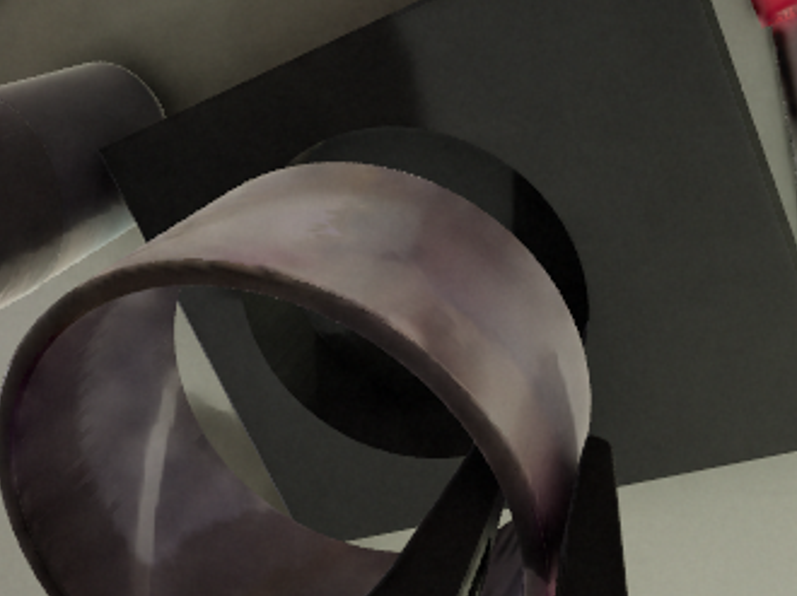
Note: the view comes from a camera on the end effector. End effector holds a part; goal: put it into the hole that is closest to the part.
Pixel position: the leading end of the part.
(360, 379)
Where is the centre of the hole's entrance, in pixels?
(404, 303)
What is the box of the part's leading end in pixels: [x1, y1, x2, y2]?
[159, 161, 591, 565]
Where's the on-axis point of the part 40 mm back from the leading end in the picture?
(261, 525)
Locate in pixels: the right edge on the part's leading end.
(590, 415)
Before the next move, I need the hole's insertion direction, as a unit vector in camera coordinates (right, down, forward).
[0.28, -0.34, 0.90]
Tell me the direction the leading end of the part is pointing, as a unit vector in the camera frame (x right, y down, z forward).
[0.29, -0.35, 0.89]
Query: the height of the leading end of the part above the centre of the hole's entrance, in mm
45 mm
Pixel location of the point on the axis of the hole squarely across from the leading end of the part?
(335, 403)
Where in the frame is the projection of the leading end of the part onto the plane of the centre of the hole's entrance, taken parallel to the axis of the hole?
(425, 281)
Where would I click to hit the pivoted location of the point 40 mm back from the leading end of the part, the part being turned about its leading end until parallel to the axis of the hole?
(264, 522)
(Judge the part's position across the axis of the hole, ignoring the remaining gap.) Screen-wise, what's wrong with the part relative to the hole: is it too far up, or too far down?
It's too far up on the screen.
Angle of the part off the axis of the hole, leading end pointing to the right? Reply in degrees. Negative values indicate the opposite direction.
+1
